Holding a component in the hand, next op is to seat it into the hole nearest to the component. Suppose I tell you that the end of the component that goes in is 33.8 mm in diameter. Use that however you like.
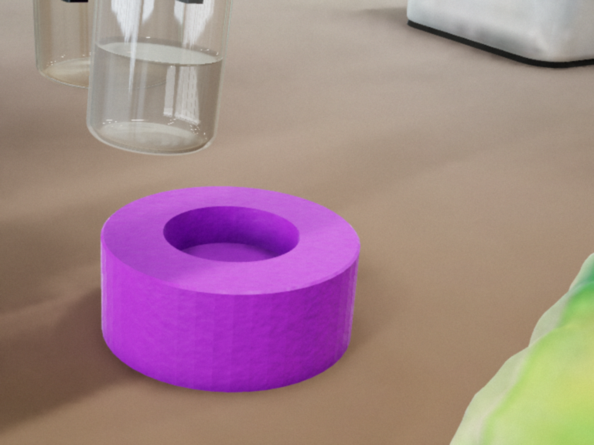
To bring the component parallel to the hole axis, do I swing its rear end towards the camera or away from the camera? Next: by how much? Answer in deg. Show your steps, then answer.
If it were straight, the component would be seen about 71° from end-on
It's seen about 74° from end-on
Its rear end leans 74 - 71 = 3° away from the camera, so its lower end points towards the camera
Final answer: Towards, 3°
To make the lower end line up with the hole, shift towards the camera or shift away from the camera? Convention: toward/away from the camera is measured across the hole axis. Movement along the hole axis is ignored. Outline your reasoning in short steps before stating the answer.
Lower end at [151, 140], hole at [232, 232]
Gap along the axis ≈ 17.5 mm
Pushed straight in, it lands at [150, 201]
Its miss has a component of 28.4 px away from the camera
Scale that way ≈ 1.5 px/mm
Offset = 28.4 / 1.5 = 18.9 mm
Final answer: Towards
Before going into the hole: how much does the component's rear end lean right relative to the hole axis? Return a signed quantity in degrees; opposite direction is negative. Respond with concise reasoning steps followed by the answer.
Lower end at [151, 140]
30 mm back along its center line: [161, 25]
If it were straight, that would be at [152, 26]
The difference has a component of 9.5 px right
At about 4.03 px/mm, that's 9.5 / 4.03 = 2.4 mm
Its rear end leans asin(2.4 / 30) = 5° that way, so its lower end points left
Final answer: +5
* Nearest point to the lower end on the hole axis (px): [235, 167]
